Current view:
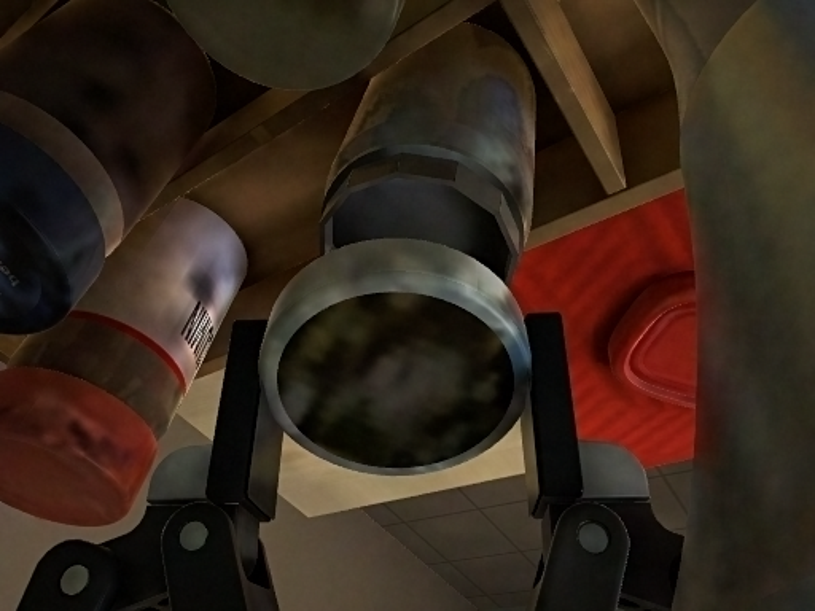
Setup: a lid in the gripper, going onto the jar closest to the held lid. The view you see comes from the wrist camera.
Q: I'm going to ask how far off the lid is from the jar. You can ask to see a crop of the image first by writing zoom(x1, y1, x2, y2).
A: zoom(210, 100, 590, 480)
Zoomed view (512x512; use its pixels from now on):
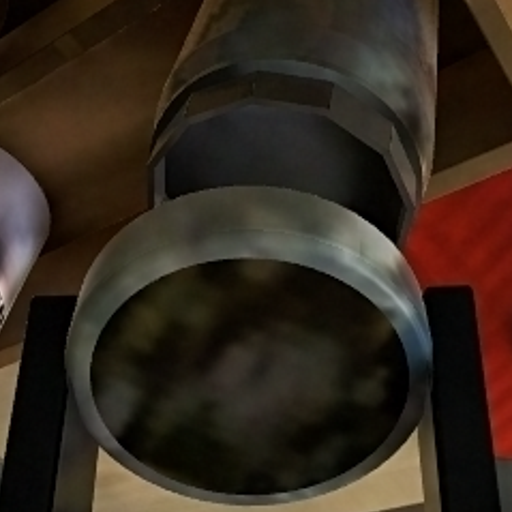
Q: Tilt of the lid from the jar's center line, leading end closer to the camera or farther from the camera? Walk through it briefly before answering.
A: Leading end at x=252, y=335
10 mm back along its center line: x=251, y=380
If it were straight, that would be at x=241, y=385
The difference has a component of 6.3 px closer to the camera
At about 4.21 px/mm, that's 6.3 / 4.21 = 1.5 mm
Its back end leans asin(1.5 / 10) = 9° that way, so its leading end points farther from the camera
Final answer: Farther
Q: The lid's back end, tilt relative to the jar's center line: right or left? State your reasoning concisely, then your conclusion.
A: Leading end at x=252, y=335
10 mm back along its center line: x=251, y=380
If it were straight, that would be at x=241, y=385
The difference has a component of 8.8 px right
At about 6.78 px/mm, that's 8.8 / 6.78 = 1.3 mm
Its back end leans asin(1.3 / 10) = 7° that way, so its leading end points left
Final answer: Right
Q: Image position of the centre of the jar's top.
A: x=277, y=214
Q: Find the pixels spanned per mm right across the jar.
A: 5.6
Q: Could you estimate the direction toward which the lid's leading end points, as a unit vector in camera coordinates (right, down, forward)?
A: [0.00, -0.60, 0.80]
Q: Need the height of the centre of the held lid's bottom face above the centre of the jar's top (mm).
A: 29.2
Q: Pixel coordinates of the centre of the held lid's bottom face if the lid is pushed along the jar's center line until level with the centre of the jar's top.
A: x=278, y=215
